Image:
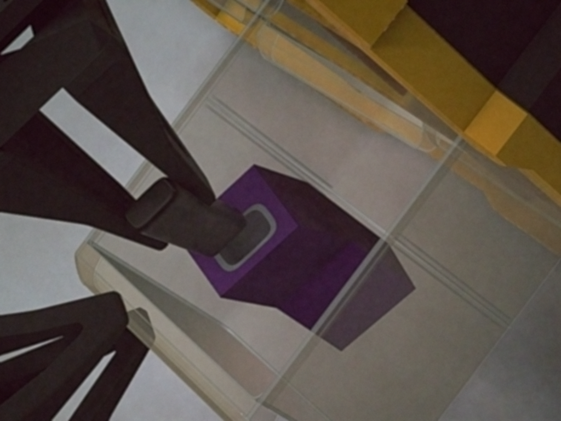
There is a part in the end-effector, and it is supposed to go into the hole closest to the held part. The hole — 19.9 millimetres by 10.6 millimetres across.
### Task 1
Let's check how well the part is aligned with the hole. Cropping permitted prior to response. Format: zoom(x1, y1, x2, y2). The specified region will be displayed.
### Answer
zoom(120, 90, 370, 340)
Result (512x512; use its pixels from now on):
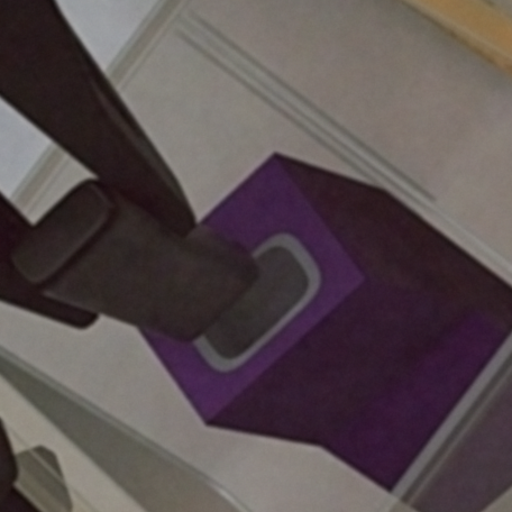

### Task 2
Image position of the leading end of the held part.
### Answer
[212, 293]

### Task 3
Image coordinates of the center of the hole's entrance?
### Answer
[253, 302]

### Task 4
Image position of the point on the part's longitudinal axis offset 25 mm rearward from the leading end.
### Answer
[151, 269]

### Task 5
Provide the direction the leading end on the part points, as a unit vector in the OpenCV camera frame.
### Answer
[0.34, 0.16, 0.93]

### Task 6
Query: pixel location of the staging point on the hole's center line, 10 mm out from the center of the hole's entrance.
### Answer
[225, 295]

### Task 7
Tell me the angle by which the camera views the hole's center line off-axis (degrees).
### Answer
27°

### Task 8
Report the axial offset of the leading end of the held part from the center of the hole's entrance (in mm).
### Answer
5.8 mm

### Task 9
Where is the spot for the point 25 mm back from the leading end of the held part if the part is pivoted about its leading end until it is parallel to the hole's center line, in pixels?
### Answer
[138, 274]

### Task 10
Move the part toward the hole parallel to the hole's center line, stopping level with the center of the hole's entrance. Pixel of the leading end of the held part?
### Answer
[229, 297]

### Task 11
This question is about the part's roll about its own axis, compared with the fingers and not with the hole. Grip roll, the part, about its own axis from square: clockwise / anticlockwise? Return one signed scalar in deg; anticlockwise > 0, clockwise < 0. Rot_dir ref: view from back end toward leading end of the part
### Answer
0

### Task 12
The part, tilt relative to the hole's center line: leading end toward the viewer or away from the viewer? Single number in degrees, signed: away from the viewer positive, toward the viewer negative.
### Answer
4

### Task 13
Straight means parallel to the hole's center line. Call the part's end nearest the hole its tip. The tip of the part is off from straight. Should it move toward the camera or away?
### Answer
toward

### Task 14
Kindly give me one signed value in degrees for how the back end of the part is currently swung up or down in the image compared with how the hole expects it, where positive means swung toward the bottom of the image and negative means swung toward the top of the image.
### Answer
-3°

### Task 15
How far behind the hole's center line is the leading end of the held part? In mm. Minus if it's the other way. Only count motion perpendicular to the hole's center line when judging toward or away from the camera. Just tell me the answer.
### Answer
4.4

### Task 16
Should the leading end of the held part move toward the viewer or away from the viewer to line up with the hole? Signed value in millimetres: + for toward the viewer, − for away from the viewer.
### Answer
4.4

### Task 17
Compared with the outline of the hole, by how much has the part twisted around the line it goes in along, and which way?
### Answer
Anticlockwise, 2°.
